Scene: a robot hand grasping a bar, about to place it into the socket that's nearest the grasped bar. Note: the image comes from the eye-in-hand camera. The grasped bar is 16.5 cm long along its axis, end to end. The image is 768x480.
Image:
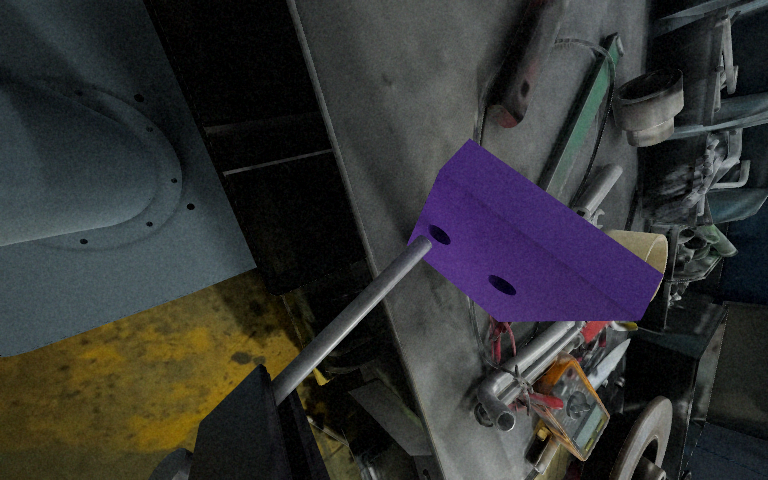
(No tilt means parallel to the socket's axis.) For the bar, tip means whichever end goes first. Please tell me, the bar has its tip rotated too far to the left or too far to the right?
Too far to the right.

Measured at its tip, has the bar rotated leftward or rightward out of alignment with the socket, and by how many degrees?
Rightward, 3°

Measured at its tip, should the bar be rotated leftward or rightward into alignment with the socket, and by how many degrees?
Leftward, 3°

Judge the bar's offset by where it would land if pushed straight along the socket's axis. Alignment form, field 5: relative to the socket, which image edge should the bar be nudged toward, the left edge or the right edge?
Right edge

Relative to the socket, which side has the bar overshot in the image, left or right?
Left
